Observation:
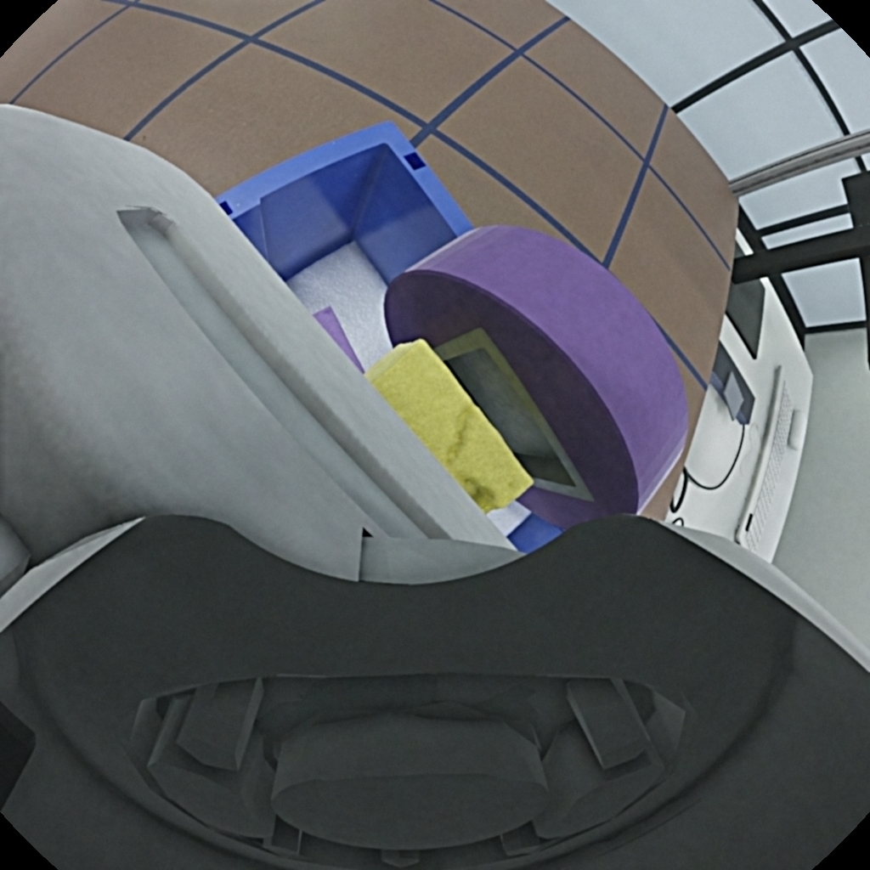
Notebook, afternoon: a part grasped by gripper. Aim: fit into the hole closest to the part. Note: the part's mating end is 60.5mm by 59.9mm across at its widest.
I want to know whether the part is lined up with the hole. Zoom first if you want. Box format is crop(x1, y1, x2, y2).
crop(250, 170, 740, 660)
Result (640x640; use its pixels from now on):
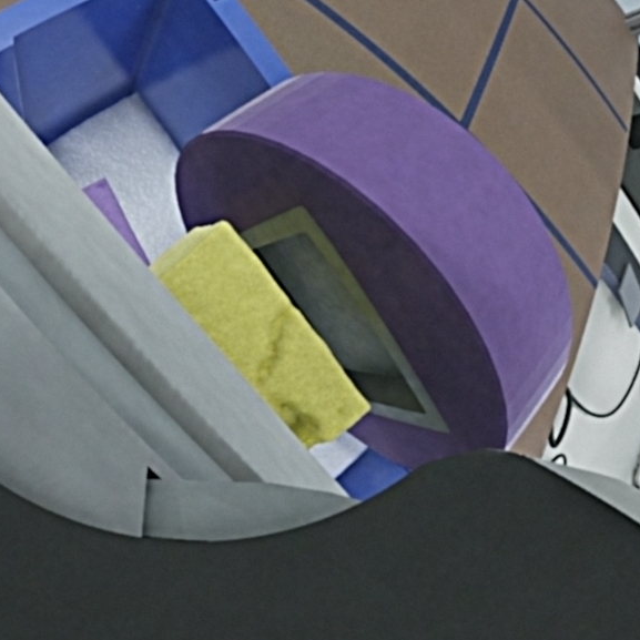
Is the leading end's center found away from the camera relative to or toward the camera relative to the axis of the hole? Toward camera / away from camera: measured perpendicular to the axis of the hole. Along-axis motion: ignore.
Toward
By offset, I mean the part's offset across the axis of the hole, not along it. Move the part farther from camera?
Yes
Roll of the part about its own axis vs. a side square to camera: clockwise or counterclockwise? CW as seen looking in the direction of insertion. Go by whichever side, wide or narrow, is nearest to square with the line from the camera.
Clockwise
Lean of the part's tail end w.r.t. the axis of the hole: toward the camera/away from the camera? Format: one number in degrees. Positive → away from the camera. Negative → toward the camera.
+12
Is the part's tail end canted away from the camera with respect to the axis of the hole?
Yes
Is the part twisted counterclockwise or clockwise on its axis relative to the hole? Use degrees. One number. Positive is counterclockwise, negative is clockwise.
-2
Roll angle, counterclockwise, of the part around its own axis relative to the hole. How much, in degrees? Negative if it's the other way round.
-2
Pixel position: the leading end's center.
(274, 303)
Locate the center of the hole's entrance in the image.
(316, 328)
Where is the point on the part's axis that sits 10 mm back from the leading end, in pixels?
(247, 326)
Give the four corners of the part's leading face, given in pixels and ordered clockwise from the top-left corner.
(195, 225), (227, 217), (376, 407), (302, 355)
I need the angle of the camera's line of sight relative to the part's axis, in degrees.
83
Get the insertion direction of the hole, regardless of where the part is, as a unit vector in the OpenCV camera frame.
[0.73, -0.64, 0.24]
